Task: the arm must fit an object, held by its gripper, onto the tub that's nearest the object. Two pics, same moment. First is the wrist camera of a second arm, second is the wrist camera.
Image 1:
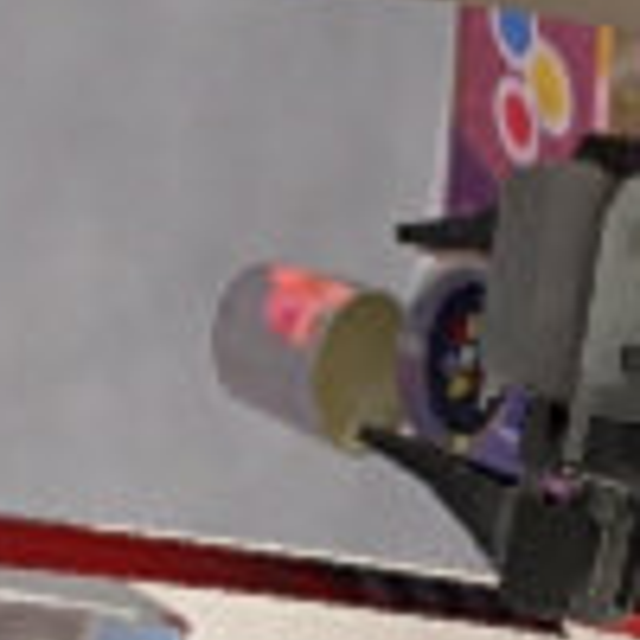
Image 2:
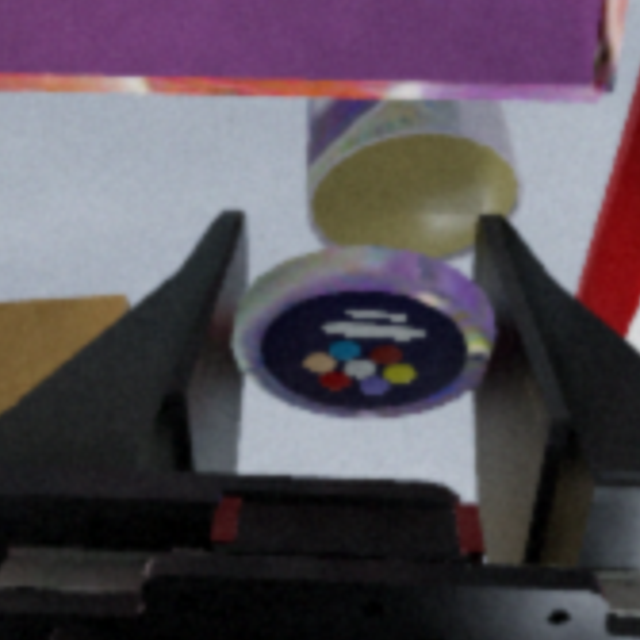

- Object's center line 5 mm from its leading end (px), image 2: (363, 353)
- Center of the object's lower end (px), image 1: (453, 356)
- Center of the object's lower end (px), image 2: (363, 331)
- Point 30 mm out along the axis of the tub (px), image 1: (446, 405)
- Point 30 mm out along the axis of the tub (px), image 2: (429, 334)
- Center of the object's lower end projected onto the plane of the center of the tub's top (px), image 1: (378, 328)
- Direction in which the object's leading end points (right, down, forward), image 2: [0.05, -0.81, 0.58]
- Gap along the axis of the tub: 28.8 mm
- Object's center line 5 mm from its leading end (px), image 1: (468, 359)
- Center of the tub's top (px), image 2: (414, 207)
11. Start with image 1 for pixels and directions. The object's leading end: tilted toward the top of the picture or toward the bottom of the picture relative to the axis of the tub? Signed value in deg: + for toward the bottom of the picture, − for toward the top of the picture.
4.6
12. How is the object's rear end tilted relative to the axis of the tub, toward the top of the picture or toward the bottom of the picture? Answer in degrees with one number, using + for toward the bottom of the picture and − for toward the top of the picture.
-4.6
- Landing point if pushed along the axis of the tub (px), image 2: (355, 210)
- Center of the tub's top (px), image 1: (368, 374)
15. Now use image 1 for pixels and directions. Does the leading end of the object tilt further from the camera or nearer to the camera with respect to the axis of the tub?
Nearer
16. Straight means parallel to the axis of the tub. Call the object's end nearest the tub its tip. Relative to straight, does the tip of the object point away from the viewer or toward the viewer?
toward
